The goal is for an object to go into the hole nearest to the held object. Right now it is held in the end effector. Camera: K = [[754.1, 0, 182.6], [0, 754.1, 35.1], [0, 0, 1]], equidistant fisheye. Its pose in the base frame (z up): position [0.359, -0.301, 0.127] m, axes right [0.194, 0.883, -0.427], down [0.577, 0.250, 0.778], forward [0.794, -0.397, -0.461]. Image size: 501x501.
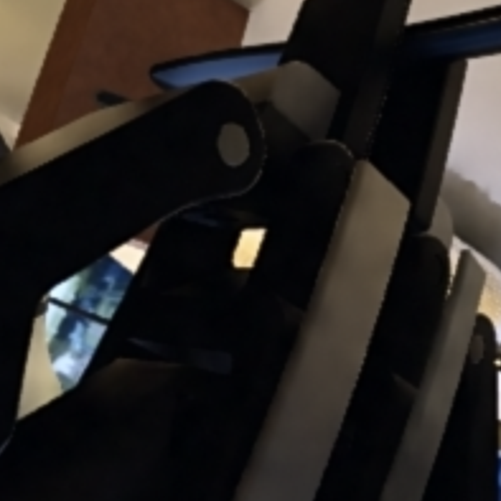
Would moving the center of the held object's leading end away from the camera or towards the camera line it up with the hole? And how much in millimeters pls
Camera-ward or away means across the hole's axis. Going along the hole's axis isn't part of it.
away, 2.8 mm
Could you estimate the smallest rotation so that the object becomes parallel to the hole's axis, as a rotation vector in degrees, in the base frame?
[0, 0, 1]
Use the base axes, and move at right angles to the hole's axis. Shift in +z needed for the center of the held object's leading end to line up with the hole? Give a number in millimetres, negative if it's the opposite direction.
2.1
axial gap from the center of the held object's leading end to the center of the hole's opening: 22.5 mm
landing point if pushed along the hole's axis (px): [119, 94]
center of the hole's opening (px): [130, 112]
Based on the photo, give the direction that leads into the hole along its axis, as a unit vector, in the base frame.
[0.61, -0.79, 0.00]
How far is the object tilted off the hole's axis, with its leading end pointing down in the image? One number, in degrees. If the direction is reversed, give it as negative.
0
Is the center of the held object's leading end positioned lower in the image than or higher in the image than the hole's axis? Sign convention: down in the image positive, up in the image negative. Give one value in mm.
-5.4
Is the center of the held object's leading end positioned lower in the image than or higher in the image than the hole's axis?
higher
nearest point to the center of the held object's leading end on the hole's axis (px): [176, 106]
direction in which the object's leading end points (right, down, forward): [-0.59, 0.15, 0.79]
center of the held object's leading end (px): [164, 86]
